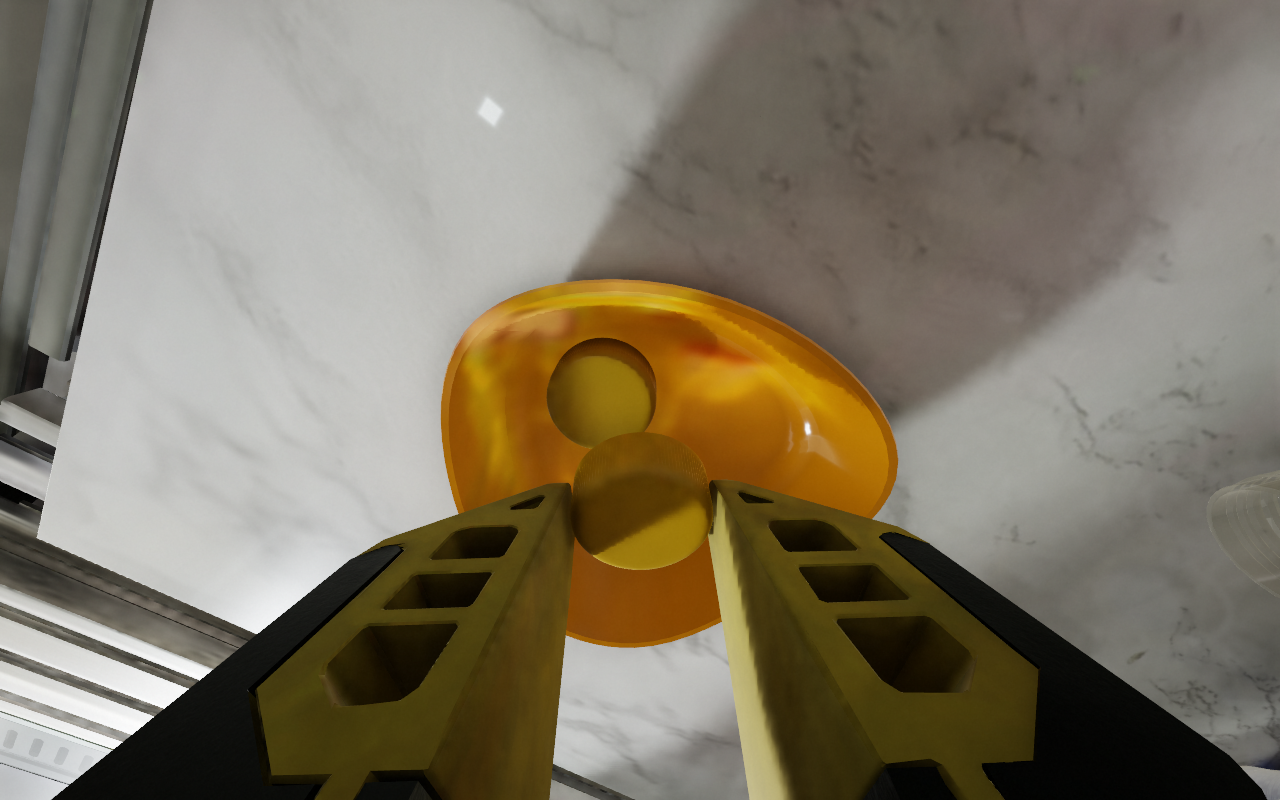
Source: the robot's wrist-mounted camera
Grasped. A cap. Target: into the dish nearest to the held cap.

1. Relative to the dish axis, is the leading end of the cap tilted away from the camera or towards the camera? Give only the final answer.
Towards
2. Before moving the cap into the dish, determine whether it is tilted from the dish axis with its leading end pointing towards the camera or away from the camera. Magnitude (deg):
Towards, 8 degrees
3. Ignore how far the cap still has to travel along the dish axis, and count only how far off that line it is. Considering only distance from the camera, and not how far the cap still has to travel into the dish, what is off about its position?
It is too close to the camera
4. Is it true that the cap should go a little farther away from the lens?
Yes
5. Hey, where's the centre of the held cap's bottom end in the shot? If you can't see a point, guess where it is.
[640, 485]
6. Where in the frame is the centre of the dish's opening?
[658, 491]
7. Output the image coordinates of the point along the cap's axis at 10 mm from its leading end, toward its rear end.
[641, 518]
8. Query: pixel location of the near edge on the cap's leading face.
[638, 431]
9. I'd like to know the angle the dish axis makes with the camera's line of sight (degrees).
35 degrees
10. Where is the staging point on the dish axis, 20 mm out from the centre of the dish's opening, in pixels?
[661, 548]
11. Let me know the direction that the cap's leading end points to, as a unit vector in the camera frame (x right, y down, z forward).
[-0.02, -0.51, 0.86]
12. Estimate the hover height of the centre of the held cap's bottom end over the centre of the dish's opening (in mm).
6.5 mm
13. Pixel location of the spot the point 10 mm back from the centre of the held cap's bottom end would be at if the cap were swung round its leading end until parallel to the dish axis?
[640, 513]
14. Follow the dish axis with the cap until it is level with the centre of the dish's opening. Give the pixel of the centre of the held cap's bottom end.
[640, 470]
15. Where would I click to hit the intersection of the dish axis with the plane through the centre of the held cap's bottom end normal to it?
[659, 507]
